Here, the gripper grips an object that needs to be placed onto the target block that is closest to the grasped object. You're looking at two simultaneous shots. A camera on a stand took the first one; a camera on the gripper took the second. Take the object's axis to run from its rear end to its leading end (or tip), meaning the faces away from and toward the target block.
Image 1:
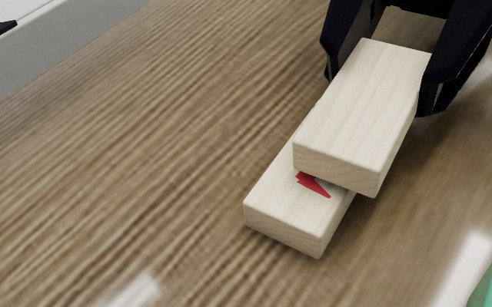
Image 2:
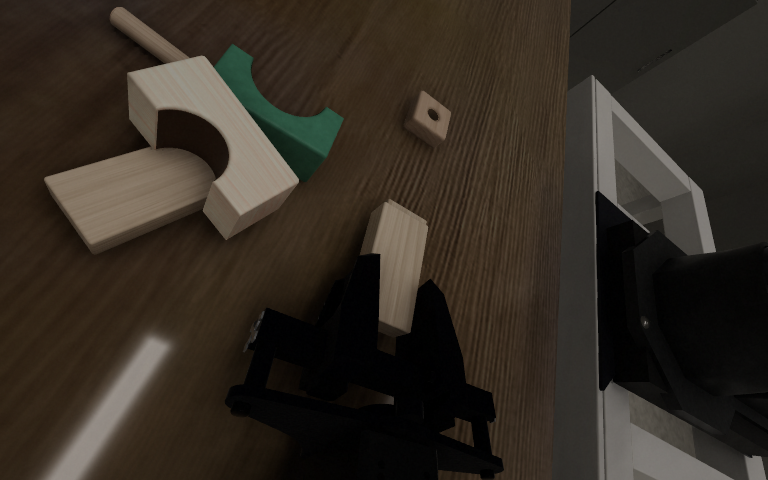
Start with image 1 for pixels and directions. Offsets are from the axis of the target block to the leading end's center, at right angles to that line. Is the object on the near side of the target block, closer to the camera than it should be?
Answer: No
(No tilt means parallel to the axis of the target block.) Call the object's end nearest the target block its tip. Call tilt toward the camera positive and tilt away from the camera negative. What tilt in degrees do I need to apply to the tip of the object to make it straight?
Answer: +2°
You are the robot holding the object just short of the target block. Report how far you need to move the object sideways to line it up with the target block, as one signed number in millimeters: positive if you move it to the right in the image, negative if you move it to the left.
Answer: -14 mm
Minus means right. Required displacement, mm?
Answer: 14 mm
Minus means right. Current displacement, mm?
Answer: -14 mm
